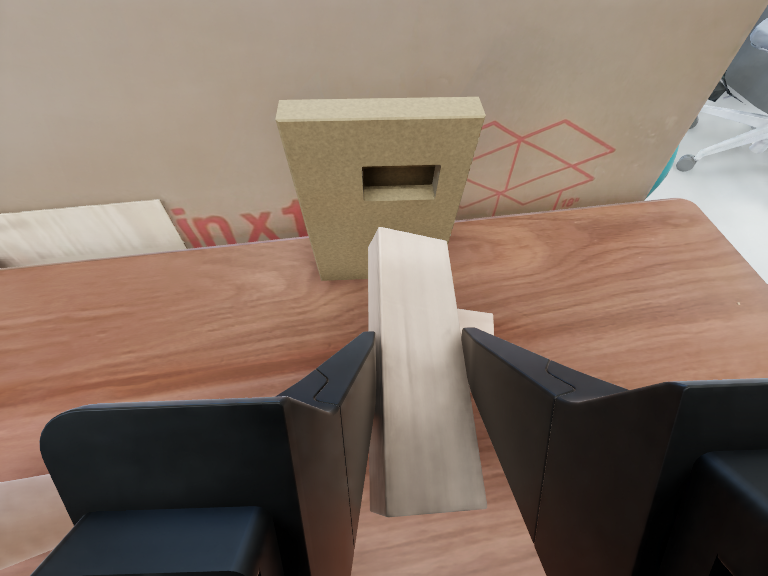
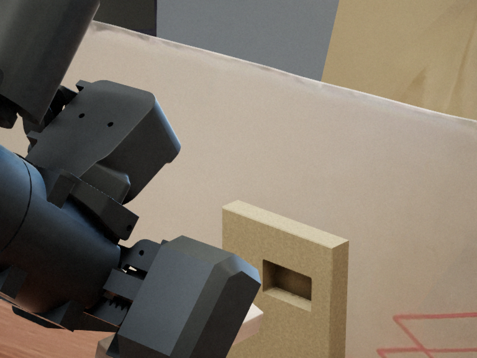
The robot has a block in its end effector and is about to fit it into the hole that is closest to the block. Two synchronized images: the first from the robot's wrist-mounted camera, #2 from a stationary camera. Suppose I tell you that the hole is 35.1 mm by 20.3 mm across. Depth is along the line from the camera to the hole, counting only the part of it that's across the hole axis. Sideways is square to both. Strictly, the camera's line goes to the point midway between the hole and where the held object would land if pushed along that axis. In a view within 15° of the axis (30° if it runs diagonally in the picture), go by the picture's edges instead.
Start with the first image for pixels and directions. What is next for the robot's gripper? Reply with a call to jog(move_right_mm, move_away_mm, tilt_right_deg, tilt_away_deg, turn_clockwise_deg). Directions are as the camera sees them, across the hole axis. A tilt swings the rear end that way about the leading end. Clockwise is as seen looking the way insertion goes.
jog(0.2, 0.1, 2, -1, -19)
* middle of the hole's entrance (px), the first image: (400, 184)
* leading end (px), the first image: (407, 243)
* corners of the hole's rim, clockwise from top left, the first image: (361, 166), (441, 164), (434, 199), (363, 201)
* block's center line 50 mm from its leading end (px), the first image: (416, 365)
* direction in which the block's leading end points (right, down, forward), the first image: [-0.03, -0.87, 0.49]
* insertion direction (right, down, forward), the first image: [-0.06, -0.86, 0.51]
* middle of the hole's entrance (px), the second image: (286, 285)
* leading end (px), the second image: (242, 306)
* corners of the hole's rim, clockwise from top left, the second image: (262, 258), (311, 277), (311, 312), (262, 292)
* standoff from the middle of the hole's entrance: 35.1 mm
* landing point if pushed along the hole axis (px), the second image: (286, 285)
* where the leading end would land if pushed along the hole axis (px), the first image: (400, 183)
